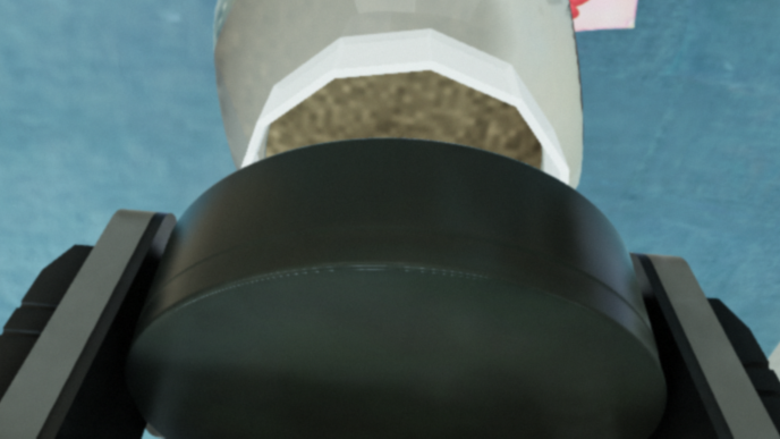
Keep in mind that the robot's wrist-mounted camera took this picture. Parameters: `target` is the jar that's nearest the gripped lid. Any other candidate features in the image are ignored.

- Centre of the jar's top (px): [399, 218]
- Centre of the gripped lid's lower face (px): [394, 307]
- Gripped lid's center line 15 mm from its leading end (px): [390, 407]
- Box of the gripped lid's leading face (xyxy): [165, 135, 633, 406]
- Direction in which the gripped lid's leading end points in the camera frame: [0.05, -0.72, 0.69]
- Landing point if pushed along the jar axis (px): [397, 216]
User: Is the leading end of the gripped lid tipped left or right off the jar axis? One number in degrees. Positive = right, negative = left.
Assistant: 0
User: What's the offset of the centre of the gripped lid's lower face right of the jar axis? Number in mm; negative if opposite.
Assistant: -0.4
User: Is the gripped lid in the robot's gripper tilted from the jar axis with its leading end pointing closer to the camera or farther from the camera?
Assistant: Closer
